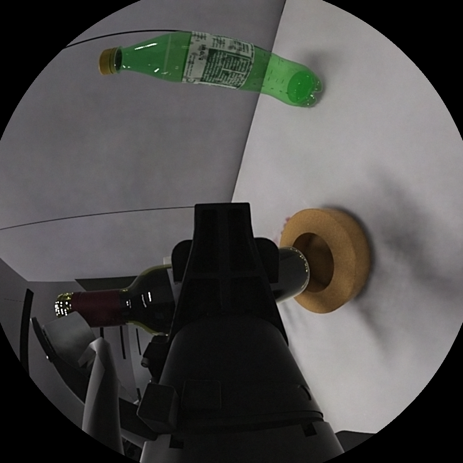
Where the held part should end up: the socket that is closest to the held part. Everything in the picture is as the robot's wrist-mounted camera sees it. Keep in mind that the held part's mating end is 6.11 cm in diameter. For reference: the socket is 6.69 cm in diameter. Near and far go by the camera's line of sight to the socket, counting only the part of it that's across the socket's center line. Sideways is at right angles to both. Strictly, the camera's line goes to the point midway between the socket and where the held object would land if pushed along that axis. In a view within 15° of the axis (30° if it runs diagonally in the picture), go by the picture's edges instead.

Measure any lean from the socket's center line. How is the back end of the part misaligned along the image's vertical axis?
Tilted down
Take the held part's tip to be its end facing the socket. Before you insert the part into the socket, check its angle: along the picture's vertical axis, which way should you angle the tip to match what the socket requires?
Down
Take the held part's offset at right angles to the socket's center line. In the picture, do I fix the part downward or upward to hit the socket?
Fix it upward in the picture.
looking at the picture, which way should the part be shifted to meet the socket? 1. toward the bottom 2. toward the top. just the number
2
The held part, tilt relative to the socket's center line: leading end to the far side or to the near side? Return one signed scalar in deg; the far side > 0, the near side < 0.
8
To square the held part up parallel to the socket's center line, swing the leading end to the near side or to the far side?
near side
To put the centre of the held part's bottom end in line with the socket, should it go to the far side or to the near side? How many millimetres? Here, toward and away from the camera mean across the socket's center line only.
near side, 28.1 mm
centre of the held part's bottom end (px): [291, 270]
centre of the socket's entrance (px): [309, 263]
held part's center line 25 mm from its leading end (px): [276, 275]
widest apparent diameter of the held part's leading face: 46 px
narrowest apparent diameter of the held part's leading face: 33 px
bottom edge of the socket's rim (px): [316, 292]
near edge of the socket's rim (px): [332, 255]
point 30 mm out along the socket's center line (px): [289, 269]
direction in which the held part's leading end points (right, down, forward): [0.88, -0.07, 0.47]
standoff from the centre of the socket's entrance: 5.2 mm
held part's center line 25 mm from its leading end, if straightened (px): [274, 274]
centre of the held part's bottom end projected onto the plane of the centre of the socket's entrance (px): [294, 269]
